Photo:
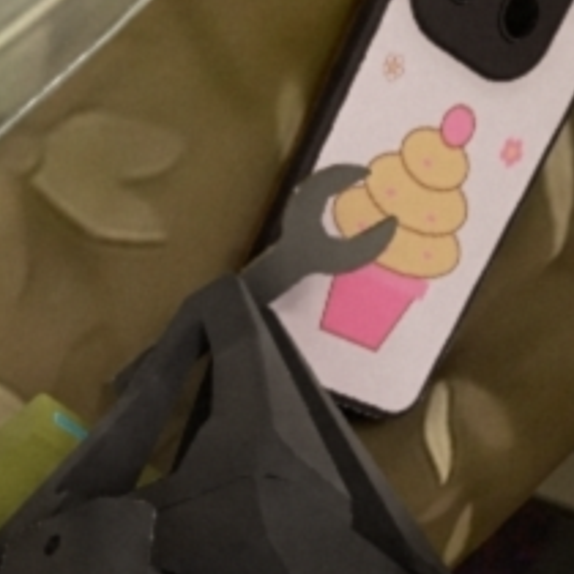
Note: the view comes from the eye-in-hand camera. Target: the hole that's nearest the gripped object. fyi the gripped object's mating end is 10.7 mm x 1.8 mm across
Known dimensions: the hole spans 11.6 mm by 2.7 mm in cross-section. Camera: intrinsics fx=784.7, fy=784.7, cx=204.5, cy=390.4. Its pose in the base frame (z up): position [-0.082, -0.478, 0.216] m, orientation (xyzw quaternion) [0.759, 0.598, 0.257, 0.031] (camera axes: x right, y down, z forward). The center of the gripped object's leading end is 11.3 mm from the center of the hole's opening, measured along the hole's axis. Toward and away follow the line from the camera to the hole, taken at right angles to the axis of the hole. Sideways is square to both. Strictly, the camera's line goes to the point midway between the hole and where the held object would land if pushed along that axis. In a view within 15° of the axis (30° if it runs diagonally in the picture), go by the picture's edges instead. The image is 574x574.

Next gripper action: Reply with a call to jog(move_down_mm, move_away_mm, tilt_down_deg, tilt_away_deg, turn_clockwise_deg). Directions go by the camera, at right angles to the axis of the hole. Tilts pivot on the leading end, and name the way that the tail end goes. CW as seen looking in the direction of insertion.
jog(0.3, -7.7, 0, -7, -2)

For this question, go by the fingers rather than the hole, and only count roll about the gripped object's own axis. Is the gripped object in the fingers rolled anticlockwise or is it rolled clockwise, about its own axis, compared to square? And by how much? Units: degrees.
Clockwise, 6°

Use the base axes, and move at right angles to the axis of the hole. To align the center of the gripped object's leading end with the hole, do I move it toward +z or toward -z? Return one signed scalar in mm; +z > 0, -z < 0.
6.1

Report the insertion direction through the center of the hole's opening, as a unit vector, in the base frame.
[0.55, -0.71, -0.44]

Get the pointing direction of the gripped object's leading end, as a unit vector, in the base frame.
[0.53, -0.78, -0.34]

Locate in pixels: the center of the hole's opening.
(75, 429)

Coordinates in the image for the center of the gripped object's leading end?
(118, 394)

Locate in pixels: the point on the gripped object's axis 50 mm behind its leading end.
(278, 269)

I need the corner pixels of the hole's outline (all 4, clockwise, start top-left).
(57, 413), (93, 438), (93, 445), (56, 421)

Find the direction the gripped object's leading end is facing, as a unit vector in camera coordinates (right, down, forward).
[-0.76, 0.57, 0.32]

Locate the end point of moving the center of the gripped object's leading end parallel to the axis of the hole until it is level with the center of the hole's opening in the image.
(88, 418)
